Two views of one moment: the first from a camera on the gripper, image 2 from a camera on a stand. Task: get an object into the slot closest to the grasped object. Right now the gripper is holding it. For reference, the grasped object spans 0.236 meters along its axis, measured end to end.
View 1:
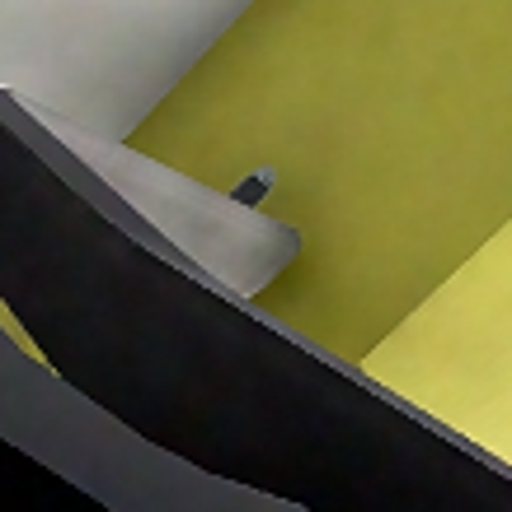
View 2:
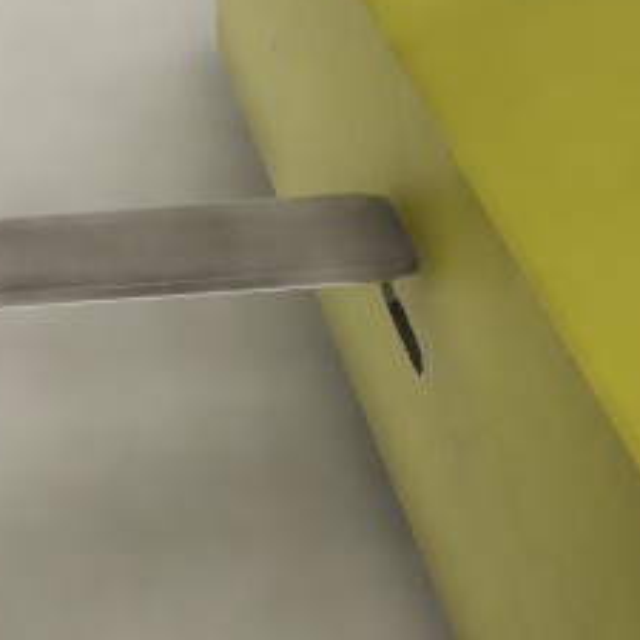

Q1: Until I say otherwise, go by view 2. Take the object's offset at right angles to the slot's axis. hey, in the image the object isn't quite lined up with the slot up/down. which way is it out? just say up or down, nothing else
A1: up
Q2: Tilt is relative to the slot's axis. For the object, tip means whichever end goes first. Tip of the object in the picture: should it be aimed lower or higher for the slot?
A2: higher
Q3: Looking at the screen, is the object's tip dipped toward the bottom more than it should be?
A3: Yes
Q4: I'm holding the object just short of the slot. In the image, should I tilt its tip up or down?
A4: Up
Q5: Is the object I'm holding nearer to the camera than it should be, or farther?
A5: It's nearer than it should be.
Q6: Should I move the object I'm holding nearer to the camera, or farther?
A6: I should move it farther.
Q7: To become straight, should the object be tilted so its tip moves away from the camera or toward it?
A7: It should be tilted so its tip moves toward the camera.
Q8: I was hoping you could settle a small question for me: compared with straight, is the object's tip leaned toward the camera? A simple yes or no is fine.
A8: No
